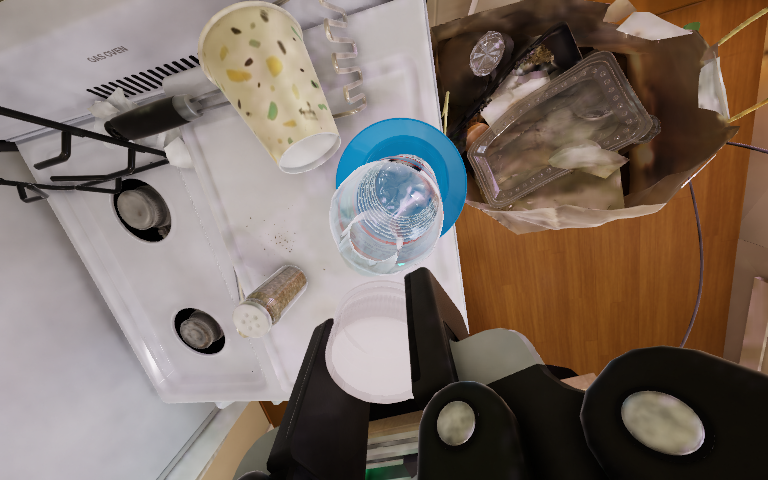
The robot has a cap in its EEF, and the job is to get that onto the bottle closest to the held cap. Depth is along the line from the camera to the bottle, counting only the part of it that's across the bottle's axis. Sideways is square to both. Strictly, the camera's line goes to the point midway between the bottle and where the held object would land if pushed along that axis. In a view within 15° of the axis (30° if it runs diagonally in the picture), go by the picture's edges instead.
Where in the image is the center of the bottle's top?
[368, 249]

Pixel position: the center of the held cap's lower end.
[384, 324]

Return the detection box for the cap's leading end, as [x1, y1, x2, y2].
[334, 279, 434, 363]

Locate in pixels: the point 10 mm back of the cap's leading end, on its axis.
[381, 349]

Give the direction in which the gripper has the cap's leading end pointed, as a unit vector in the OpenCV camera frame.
[0.06, -0.35, 0.93]

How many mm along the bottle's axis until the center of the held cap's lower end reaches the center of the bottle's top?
36 mm

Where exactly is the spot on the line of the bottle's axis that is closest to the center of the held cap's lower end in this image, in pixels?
[342, 294]

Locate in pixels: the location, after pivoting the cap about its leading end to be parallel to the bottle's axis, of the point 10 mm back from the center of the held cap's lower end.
[377, 348]

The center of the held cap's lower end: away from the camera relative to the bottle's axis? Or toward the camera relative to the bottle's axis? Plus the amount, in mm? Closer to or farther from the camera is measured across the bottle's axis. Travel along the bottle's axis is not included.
away, 4 mm

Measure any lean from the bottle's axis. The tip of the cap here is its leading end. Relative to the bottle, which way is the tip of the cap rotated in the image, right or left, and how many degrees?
Left, 6 degrees

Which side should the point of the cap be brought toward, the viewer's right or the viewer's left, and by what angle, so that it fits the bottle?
The viewer's right, 6°
